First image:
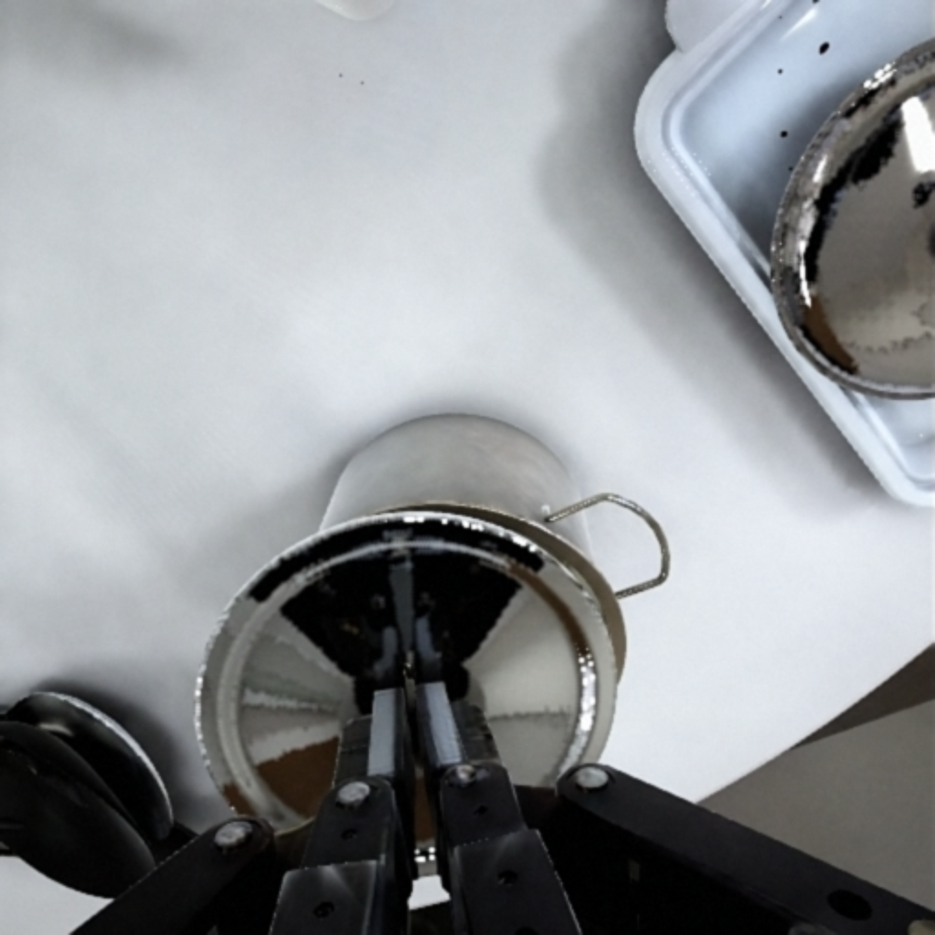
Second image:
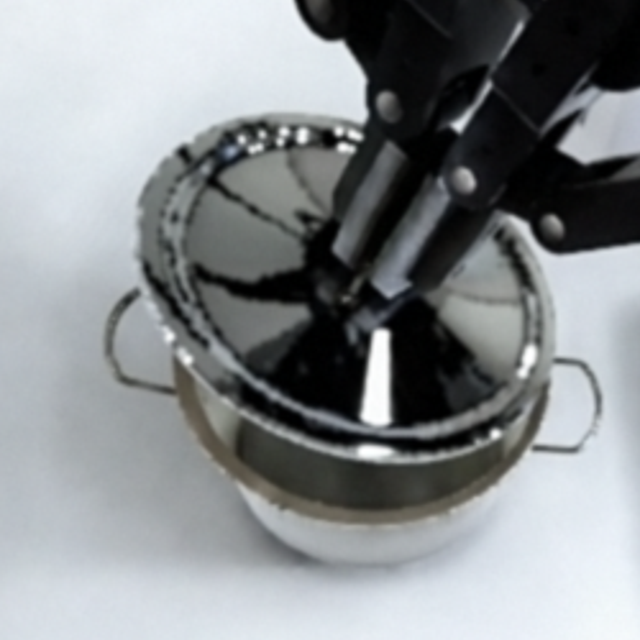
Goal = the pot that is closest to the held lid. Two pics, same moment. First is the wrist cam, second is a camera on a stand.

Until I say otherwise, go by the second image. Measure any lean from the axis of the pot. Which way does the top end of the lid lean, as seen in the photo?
Right
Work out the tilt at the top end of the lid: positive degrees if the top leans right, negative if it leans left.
+14°
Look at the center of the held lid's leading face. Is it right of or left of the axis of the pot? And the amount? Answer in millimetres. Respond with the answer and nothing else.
0.8 mm left
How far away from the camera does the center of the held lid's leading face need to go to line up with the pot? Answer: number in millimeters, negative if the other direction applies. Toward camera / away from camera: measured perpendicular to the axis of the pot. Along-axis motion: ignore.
-8.9
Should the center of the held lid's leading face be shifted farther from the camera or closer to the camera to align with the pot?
closer
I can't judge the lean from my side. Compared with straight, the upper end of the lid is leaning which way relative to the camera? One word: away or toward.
away
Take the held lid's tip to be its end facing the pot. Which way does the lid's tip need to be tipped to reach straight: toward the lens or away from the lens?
Away from the lens, by 2°.
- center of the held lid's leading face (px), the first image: (412, 705)
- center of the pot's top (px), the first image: (446, 655)
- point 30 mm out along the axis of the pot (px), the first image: (439, 745)
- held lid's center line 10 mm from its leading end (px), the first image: (414, 732)
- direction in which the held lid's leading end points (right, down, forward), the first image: [-0.12, -0.28, 0.95]
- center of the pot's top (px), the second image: (378, 357)
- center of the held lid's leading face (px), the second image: (375, 282)
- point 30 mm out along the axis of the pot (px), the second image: (378, 298)
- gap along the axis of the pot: 23.6 mm
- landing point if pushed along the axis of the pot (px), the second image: (375, 329)
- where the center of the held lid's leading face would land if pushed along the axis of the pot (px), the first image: (421, 638)
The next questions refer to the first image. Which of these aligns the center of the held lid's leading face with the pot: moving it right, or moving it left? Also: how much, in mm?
7.3 mm right
